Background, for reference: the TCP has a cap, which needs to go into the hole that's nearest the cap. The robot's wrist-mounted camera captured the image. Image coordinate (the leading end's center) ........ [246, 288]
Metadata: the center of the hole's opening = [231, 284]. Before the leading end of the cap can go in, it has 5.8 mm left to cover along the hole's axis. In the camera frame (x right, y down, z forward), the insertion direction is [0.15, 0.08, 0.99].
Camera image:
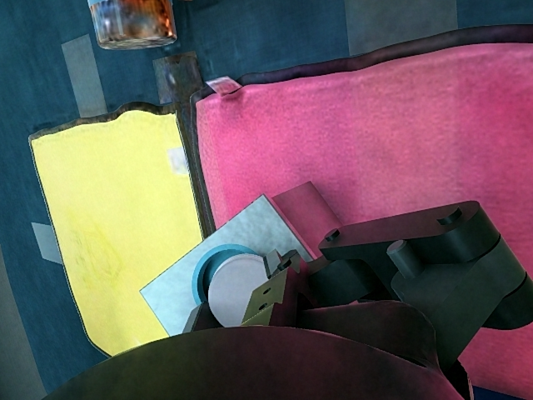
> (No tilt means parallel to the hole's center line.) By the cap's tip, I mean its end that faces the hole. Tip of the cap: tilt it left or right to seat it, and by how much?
Right by 10°
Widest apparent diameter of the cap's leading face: 71 px
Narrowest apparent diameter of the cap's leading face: 70 px
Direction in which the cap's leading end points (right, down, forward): [-0.03, 0.00, 1.00]
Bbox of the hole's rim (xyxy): [197, 249, 265, 320]

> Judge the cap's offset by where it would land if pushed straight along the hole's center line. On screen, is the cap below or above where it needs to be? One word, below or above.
below

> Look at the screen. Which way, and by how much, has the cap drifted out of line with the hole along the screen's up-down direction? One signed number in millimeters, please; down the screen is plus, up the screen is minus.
+1 mm

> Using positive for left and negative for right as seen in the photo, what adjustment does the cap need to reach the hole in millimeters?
+9 mm
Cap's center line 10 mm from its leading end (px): [245, 293]
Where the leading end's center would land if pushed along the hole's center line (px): [248, 287]

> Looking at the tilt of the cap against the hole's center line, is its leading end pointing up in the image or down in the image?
Up

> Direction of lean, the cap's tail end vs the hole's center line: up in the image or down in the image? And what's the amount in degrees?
Down, 5°
